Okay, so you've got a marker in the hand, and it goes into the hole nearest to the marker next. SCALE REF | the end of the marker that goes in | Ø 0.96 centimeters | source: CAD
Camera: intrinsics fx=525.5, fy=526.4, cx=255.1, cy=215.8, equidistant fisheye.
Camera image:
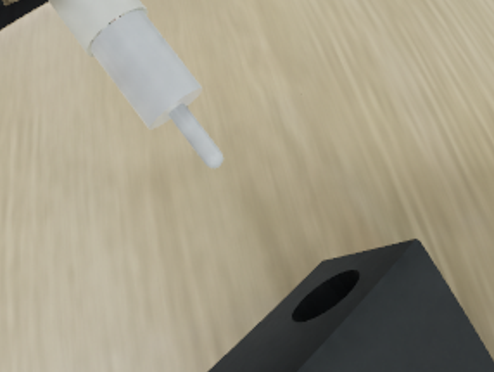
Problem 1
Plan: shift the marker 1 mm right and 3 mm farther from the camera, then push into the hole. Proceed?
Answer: Yes. It's already straight, so go ahead.
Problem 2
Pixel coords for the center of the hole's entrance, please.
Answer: [325, 295]
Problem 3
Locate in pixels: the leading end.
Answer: [219, 166]
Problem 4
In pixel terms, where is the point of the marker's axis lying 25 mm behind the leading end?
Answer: [118, 32]
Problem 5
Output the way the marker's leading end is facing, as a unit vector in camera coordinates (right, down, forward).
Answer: [0.60, 0.79, 0.10]
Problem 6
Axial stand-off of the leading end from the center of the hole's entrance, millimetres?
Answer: 26 mm
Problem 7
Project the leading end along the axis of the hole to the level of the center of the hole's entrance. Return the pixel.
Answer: [321, 305]
